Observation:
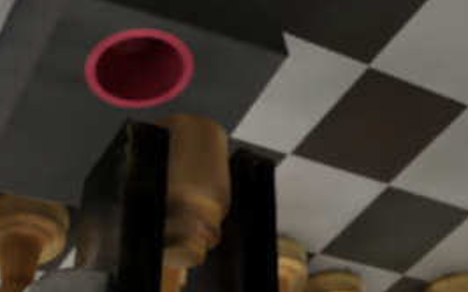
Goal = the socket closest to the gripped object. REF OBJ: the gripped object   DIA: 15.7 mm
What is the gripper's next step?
Tilt the gripped object's tail end 8.6° to the right and 6.9° toward the viewer, pivoting on its leading end. Move the gripped object 7 mm to the left and 1 mm toward the viewer. Then slide it straight in.
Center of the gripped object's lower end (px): (186, 135)
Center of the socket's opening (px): (139, 69)
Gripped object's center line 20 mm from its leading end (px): (181, 238)
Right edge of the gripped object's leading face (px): (227, 135)
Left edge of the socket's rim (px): (94, 75)
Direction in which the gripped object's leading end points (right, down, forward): [-0.01, -0.73, 0.68]
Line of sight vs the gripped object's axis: 55.6°
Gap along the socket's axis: 18 mm
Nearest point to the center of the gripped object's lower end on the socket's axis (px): (146, 138)
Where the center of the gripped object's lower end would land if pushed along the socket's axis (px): (176, 67)
